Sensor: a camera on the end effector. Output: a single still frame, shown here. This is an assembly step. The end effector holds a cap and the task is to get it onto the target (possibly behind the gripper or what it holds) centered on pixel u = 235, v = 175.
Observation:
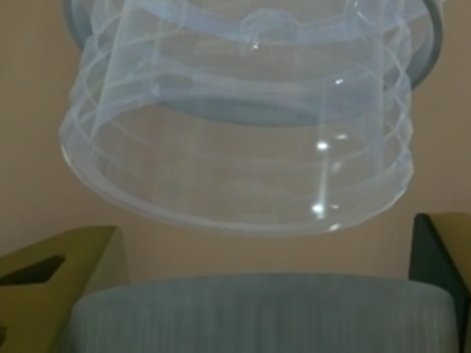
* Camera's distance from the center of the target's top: 6.8 cm

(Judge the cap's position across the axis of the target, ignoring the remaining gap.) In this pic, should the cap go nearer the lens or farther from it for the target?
Nearer

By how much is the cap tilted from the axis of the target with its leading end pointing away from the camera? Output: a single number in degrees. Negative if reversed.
-7
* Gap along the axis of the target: 5 mm
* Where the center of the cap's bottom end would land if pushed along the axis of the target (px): (270, 249)
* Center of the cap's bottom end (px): (265, 307)

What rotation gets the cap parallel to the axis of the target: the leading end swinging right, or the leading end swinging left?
Right
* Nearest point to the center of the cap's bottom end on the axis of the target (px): (226, 242)
